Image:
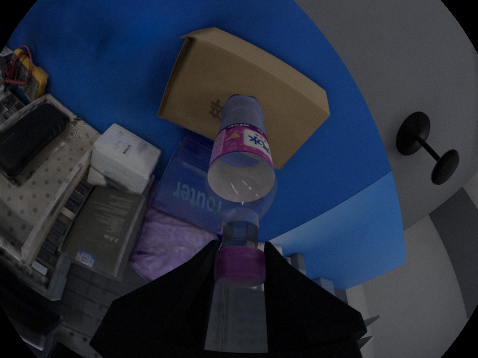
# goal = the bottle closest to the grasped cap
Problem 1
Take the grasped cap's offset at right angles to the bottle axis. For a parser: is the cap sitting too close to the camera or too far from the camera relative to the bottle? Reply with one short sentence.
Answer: It is too close to the camera.
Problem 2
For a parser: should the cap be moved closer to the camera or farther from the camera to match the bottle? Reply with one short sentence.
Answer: It should be moved farther from the camera.
